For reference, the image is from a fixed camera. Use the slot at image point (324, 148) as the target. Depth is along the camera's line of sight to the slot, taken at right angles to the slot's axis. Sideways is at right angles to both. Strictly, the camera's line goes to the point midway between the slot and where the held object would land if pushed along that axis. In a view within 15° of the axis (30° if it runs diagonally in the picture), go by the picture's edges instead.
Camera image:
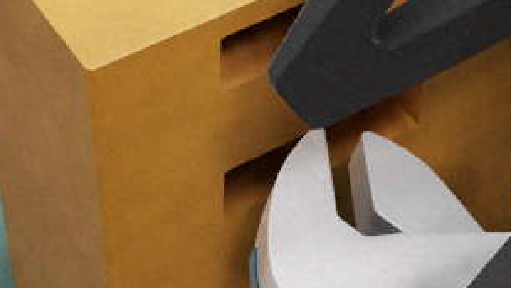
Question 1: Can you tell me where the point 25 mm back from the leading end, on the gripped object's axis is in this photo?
[379, 266]
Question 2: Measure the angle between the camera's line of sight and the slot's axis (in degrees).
57°
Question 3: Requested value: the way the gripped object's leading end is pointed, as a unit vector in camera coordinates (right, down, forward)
[-0.51, -0.75, 0.42]
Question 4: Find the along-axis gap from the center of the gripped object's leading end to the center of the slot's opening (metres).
0.0047 m
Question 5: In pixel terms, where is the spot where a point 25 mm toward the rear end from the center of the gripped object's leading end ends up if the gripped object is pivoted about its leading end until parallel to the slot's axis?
[385, 245]
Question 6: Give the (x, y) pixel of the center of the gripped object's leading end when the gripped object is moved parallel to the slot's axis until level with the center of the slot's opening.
[286, 128]
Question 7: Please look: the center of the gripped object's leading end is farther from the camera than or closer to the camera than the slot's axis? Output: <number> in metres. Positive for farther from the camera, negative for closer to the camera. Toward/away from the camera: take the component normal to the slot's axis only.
-0.0123
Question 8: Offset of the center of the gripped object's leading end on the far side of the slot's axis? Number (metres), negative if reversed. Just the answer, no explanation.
-0.0123
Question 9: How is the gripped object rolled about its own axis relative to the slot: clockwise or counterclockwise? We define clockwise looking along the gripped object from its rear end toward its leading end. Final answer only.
Clockwise
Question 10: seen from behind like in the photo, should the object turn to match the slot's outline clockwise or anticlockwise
anticlockwise
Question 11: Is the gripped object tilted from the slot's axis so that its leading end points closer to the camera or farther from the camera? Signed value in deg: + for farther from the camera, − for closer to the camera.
-11
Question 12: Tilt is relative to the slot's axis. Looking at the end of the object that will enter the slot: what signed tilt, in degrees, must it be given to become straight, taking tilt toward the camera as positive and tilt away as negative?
-11°
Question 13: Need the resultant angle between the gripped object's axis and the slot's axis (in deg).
13°
